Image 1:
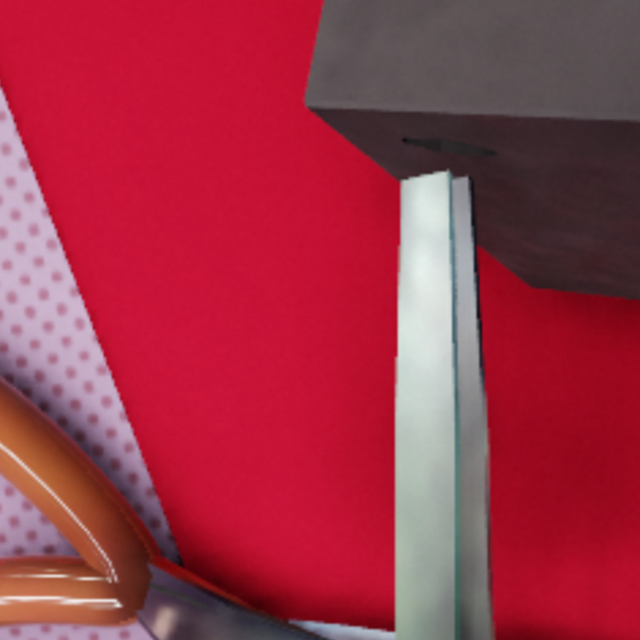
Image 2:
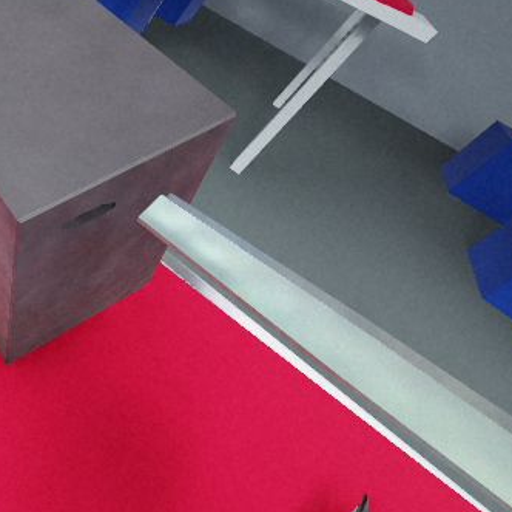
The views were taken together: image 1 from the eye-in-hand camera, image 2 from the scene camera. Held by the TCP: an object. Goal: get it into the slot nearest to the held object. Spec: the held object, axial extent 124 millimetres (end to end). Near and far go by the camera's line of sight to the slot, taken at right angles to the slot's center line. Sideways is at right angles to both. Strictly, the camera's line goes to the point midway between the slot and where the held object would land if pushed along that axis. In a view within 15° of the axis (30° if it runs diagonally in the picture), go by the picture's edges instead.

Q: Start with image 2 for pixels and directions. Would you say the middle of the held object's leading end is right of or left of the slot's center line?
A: Right
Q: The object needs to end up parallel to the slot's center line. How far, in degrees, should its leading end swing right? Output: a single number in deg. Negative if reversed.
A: +13
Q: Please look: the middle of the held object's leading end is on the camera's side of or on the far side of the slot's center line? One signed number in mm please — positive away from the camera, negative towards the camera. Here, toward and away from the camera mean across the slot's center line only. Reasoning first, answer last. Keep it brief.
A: Image 2: leading end at (152, 205), slot at (89, 215)
Image 1: leading end at (437, 177), slot at (449, 147)
Let g be the gap along the axis, d the offset away from image 2's camera, and s the offset to the right in image 2
s ≈ 7.6 mm
In image 2 it looks 3.8 mm out along the axis: 0.94 g + 0.35 d - 0.02 s = 3.8
In image 1 it looks -0.6 mm across the axis (right is positive): 0.88 d + 0.48 s = -0.6
Solving: g = 6.0 mm, d = -4.8 mm
Answer: -4.8
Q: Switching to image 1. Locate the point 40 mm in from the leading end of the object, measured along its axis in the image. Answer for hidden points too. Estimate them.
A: (443, 598)
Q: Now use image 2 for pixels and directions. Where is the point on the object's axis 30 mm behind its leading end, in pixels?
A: (411, 391)
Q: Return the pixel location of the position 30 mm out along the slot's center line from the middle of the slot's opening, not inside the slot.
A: (255, 420)
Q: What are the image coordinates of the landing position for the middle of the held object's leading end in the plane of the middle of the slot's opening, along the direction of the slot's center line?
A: (122, 172)
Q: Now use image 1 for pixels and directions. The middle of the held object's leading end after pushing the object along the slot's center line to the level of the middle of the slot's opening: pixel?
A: (450, 113)
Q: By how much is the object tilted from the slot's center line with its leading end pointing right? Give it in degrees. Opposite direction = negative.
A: -12
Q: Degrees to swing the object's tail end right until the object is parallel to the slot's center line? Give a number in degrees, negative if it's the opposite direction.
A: -12
